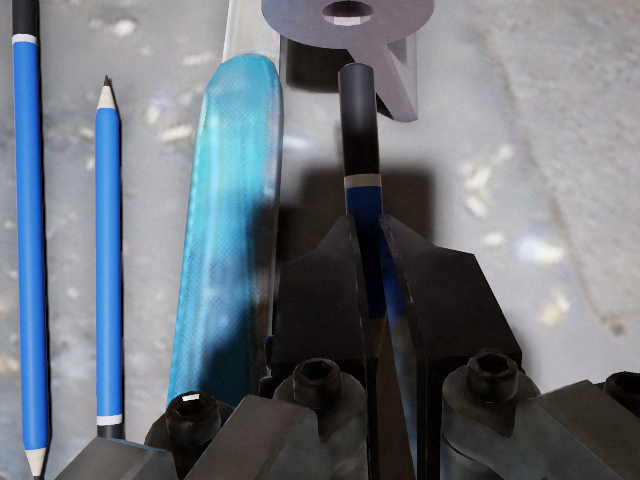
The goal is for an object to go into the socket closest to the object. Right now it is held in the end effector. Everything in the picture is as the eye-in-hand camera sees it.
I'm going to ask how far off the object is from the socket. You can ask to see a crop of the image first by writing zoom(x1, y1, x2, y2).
zoom(200, 0, 470, 270)
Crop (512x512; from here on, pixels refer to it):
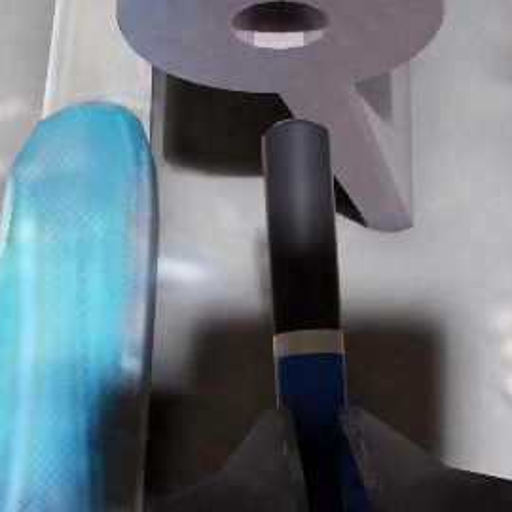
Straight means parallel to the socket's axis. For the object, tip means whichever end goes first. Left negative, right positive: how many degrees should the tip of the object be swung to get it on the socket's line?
3°
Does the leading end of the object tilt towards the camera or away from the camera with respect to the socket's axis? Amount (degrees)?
Towards, 4°
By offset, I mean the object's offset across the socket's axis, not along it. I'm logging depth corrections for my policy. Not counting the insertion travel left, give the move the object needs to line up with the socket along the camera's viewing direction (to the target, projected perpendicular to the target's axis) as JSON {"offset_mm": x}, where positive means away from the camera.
{"offset_mm": -1.6}
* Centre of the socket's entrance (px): [279, 25]
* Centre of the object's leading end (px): [295, 122]
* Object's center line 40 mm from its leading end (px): [317, 486]
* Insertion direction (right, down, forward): [0.00, -0.99, 0.12]
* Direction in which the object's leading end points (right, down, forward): [-0.06, -1.00, 0.05]
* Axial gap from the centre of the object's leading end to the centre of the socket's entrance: 10.5 mm
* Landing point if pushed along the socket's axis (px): [294, 32]
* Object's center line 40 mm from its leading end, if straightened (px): [297, 485]
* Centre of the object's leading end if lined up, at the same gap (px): [280, 117]
